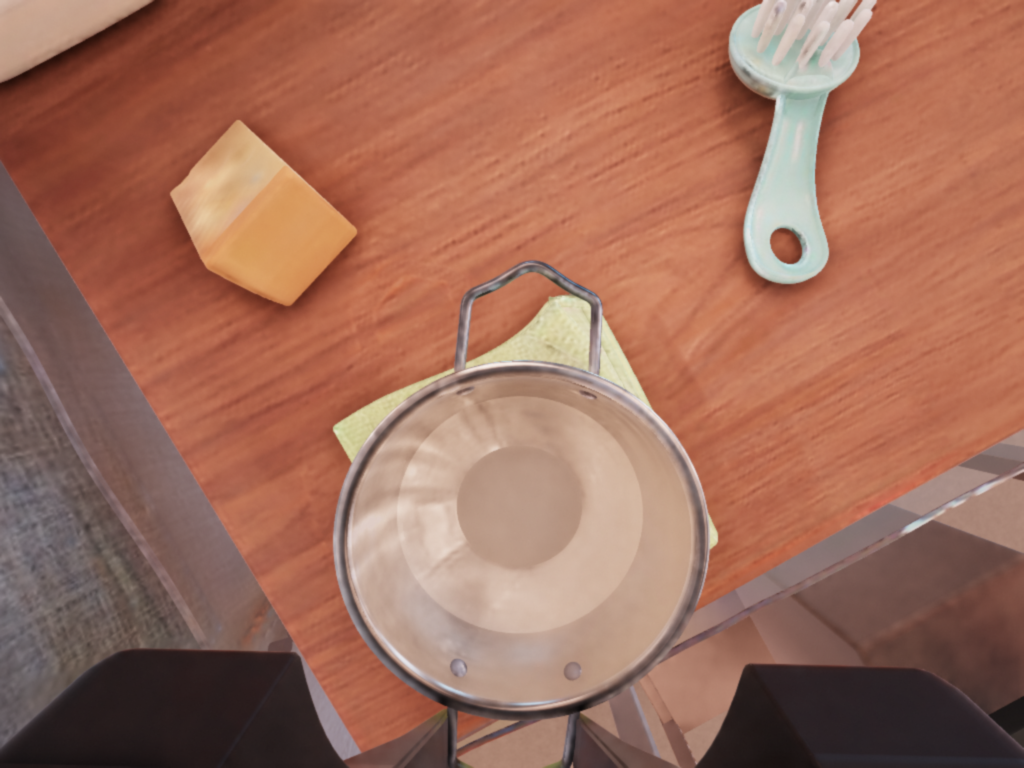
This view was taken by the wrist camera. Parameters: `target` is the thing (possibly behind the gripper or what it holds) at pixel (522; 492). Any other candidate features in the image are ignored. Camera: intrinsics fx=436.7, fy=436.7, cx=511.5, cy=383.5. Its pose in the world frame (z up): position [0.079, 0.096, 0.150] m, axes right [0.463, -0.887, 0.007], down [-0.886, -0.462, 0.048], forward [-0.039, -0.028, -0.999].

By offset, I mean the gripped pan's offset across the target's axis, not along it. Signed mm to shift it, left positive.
-1.1 mm

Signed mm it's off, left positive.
1.1 mm

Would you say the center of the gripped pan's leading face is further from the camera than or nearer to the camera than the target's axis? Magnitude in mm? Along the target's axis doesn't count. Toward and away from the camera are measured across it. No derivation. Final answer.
Further, 0.6 mm

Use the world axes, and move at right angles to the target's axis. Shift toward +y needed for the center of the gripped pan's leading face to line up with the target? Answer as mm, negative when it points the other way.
-0.6

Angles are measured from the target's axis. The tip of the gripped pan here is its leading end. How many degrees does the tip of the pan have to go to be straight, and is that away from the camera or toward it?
3°, away from the camera

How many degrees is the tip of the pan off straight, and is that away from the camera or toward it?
3°, toward the camera

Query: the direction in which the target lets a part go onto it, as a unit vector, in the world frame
[0.00, 0.00, -1.00]

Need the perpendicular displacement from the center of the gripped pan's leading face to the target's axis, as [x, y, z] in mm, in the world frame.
[1.1, -0.6, 0.0]

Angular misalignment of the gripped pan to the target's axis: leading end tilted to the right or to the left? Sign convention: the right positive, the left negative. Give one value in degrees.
0
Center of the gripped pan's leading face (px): (520, 505)
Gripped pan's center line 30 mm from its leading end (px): (524, 550)
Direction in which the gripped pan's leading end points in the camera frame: [-0.01, -0.11, 0.99]
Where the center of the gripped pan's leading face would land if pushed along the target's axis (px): (519, 494)
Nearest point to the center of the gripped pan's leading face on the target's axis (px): (523, 503)
